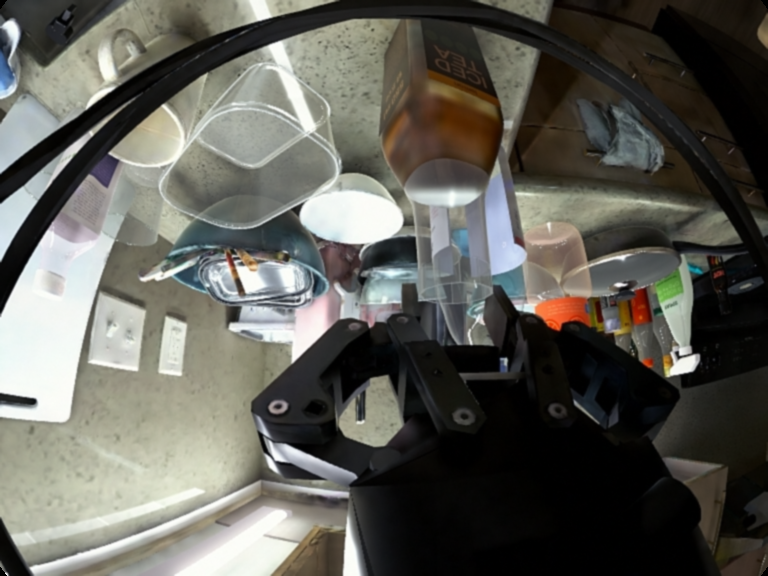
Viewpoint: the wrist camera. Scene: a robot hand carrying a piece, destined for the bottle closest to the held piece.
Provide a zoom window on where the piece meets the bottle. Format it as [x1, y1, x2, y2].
[380, 250, 530, 400]
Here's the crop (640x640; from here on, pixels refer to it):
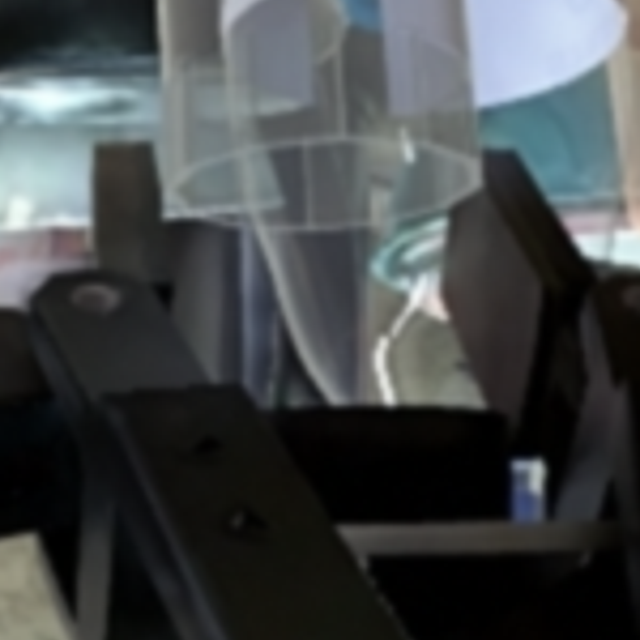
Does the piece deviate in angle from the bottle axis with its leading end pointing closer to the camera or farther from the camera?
closer
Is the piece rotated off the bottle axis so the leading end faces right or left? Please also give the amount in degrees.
1° right
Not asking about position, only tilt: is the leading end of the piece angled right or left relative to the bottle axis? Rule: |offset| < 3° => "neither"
neither
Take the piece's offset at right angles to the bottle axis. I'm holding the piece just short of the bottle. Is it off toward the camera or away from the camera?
It's off away from the camera.
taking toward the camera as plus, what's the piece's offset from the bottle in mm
-7.4 mm
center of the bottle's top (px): (324, 188)
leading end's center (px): (326, 424)
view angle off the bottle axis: 74°
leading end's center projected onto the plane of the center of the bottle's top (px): (318, 207)
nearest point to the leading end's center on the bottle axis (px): (333, 415)
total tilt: 2°
